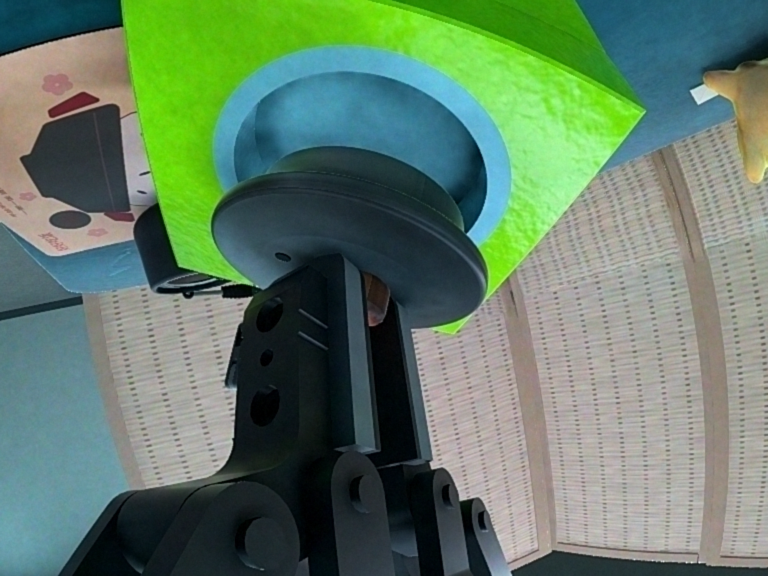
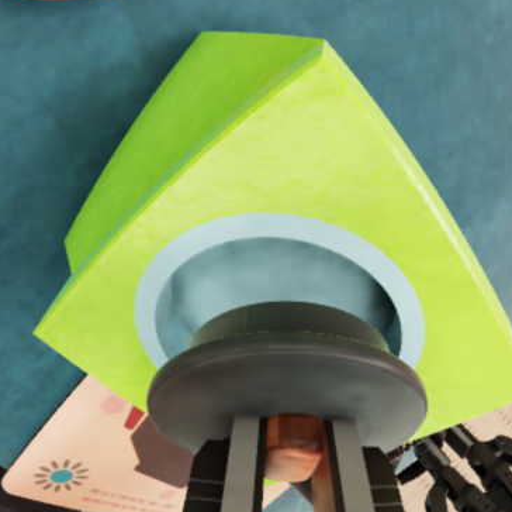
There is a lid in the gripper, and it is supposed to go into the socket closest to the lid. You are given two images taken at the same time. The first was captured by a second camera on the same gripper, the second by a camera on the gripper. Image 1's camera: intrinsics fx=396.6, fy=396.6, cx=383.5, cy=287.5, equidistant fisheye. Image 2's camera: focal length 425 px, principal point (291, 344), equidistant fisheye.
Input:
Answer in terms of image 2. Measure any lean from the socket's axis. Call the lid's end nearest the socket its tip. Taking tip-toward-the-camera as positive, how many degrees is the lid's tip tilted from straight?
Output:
8 degrees

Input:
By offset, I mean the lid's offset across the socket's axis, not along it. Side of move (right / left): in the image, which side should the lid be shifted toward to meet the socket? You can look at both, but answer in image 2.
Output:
Left

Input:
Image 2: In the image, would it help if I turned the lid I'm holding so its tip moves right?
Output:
Yes
